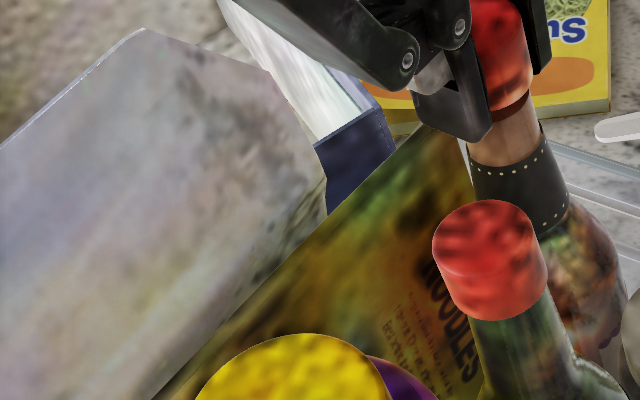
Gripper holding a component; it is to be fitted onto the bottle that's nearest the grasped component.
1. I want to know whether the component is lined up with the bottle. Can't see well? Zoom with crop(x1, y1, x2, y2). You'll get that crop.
crop(400, 0, 560, 160)
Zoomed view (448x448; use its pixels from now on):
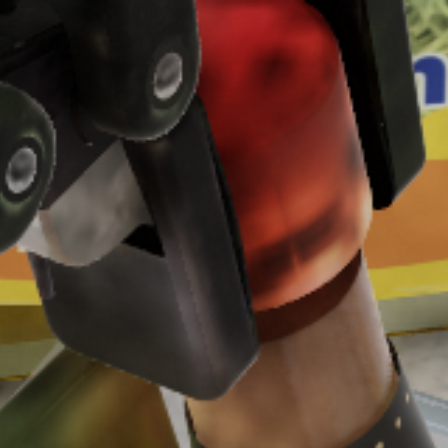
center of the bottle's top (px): [255, 269]
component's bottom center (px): [241, 221]
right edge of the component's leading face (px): [369, 187]
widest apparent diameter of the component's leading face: 263 px
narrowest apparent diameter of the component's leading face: 179 px
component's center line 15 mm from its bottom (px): [217, 109]
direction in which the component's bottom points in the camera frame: [0.25, 0.64, 0.73]
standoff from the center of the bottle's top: 6.4 mm
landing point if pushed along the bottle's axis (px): [255, 267]
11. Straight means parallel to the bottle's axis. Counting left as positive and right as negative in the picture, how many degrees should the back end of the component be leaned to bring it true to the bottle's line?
3°
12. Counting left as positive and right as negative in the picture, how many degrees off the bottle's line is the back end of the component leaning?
-3°
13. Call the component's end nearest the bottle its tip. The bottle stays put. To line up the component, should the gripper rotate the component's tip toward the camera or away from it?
Rotate the tip 2° toward the camera.
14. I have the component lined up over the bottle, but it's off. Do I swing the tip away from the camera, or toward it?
Toward the camera.
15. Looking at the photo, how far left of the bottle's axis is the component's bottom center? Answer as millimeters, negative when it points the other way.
0.0
